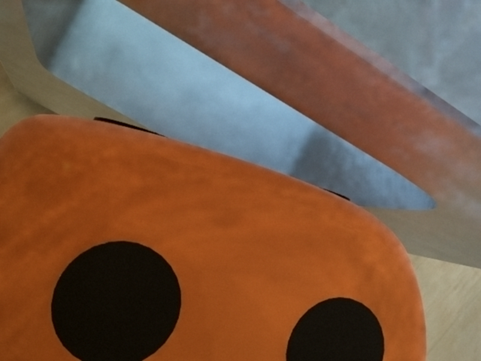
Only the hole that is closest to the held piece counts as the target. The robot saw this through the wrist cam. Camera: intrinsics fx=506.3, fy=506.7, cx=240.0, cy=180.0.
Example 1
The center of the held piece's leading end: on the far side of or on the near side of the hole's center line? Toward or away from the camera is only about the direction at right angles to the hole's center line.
near side

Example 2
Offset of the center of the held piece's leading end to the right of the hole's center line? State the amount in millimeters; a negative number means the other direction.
5.5

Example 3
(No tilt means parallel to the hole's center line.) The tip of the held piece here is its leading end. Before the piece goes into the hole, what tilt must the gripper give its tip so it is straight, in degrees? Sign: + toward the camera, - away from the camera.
-4°

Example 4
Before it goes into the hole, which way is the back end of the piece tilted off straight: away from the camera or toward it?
The back end is tilted 4° away from the camera.

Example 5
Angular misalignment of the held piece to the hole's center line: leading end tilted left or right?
left

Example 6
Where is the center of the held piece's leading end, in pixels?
(210, 162)

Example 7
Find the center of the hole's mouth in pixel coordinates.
(202, 124)

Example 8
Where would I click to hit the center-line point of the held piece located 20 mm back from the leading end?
(183, 251)

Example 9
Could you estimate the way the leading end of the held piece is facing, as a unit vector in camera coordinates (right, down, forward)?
[0.28, -0.96, 0.07]

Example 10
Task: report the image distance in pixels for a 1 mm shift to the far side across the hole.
0.9

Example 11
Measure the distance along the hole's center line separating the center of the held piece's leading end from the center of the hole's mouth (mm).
8.1

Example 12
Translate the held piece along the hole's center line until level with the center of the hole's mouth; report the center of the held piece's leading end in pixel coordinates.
(226, 130)
